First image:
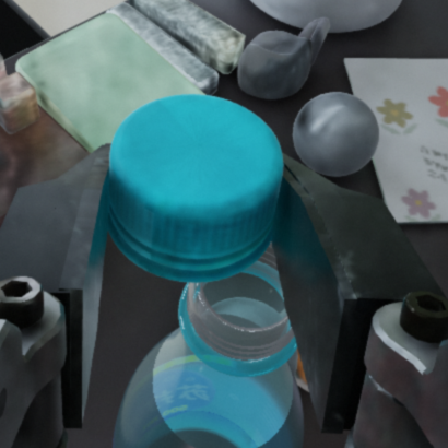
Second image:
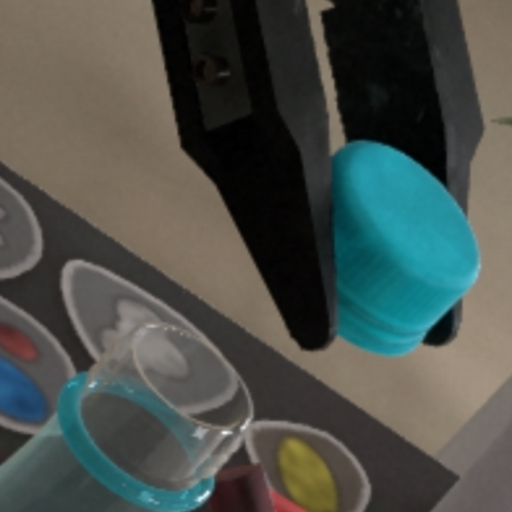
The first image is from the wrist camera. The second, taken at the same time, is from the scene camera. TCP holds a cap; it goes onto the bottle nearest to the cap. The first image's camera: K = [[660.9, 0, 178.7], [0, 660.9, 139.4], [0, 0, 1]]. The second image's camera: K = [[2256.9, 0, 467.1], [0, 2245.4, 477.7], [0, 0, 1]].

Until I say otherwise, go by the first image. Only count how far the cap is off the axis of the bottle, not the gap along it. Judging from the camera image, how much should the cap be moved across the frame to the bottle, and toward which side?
14 mm toward the right

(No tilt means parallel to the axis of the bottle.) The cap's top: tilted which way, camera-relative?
Away from the camera.
